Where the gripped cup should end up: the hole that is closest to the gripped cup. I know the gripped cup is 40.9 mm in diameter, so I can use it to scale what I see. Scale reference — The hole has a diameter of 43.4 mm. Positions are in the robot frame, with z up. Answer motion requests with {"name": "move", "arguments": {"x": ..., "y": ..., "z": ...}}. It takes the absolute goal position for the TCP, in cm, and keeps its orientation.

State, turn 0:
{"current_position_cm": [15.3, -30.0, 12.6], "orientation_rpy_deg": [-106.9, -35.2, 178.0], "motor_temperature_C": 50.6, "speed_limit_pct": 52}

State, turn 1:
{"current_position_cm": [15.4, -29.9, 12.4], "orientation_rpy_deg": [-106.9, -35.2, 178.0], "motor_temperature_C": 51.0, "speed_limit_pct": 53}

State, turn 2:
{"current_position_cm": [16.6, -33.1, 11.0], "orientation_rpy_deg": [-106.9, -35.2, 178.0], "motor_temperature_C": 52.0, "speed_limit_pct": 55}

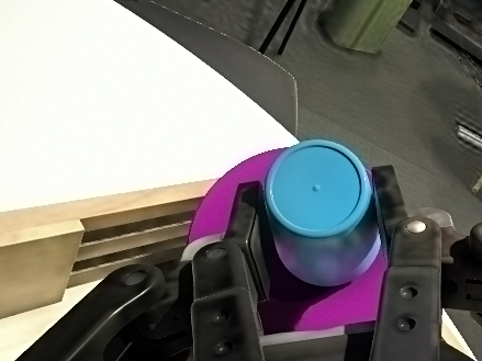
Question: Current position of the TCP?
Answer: [16.6, -33.1, 11.0]
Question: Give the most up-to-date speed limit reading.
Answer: 55%
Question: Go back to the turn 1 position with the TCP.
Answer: {"name": "move", "arguments": {"x": 15.4, "y": -29.9, "z": 12.4}}
